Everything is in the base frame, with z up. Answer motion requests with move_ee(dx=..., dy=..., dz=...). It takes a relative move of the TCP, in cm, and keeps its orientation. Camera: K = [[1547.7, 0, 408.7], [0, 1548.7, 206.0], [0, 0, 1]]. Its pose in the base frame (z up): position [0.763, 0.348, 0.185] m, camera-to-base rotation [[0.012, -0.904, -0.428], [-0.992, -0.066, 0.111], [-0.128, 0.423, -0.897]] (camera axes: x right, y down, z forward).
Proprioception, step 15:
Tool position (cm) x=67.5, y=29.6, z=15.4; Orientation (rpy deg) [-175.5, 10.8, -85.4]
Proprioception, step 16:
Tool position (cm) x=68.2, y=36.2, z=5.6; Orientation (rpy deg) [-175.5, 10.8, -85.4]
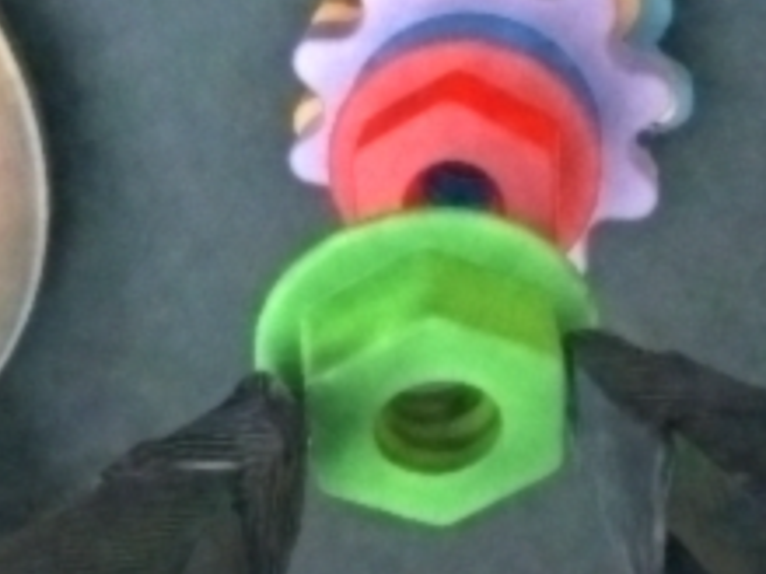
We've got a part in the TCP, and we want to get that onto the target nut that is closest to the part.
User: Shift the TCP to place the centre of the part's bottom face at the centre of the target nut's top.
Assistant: move_ee(dx=0.0, dy=0.0, dz=-3.0)
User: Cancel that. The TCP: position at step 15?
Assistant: x=67.5, y=29.6, z=15.4
